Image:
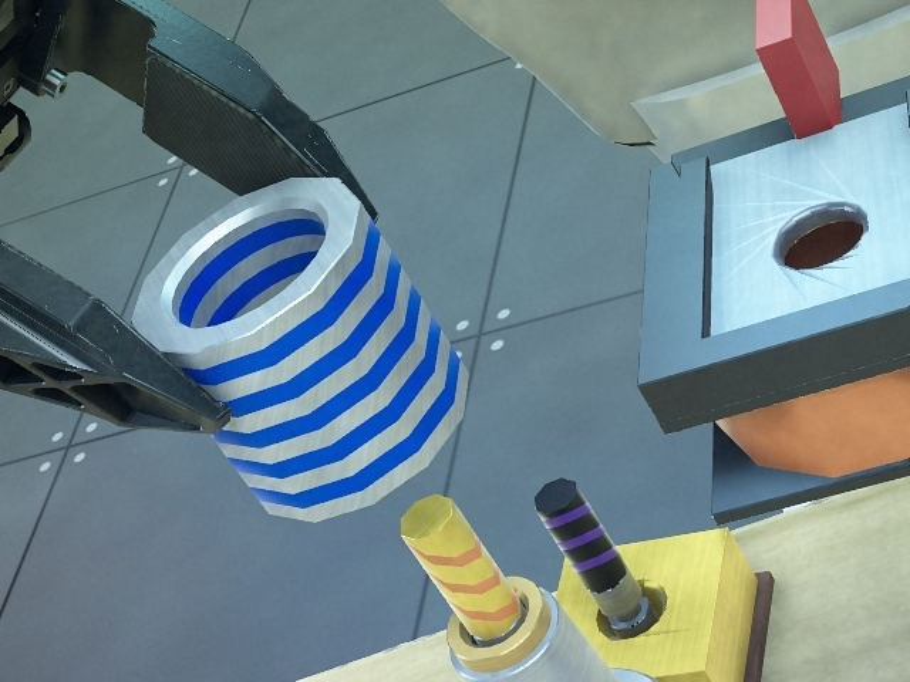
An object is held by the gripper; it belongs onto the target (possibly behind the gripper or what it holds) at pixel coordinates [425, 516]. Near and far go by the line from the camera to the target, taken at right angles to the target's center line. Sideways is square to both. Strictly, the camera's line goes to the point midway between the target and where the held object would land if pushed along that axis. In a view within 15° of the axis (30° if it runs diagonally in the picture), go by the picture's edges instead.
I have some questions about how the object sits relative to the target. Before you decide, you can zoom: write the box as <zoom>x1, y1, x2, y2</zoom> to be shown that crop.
<zoom>170, 170, 590, 590</zoom>
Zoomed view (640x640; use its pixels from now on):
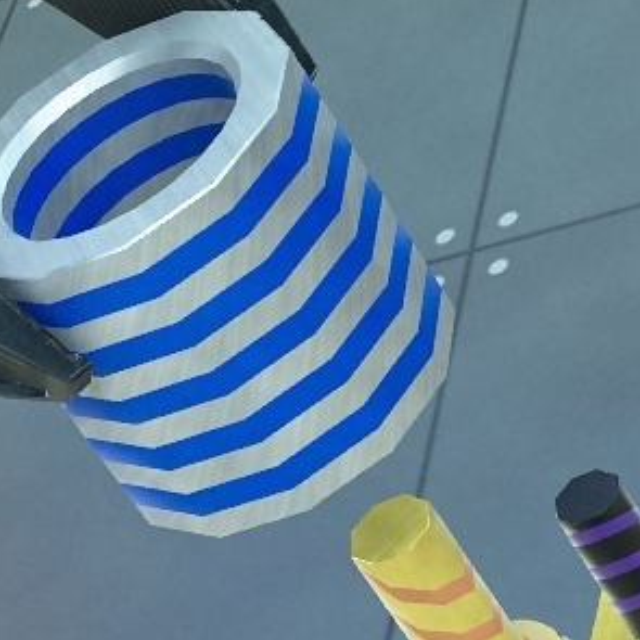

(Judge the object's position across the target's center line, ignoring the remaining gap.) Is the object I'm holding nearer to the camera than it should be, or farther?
It's farther than it should be.

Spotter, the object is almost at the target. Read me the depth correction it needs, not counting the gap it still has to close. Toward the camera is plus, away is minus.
+4 mm

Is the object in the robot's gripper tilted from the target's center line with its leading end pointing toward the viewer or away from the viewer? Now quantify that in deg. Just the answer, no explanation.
0.9° toward

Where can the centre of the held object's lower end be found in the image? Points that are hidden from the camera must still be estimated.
[288, 396]

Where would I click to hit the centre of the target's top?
[388, 528]

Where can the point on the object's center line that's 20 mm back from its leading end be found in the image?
[210, 283]

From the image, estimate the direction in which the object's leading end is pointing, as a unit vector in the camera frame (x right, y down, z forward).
[0.45, 0.71, 0.54]

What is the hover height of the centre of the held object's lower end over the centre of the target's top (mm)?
23

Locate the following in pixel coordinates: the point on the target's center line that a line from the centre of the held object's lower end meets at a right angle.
[304, 406]

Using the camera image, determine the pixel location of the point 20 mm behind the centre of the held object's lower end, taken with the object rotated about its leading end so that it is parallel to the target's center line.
[211, 284]

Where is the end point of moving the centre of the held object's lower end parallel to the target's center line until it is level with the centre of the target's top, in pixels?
[372, 517]
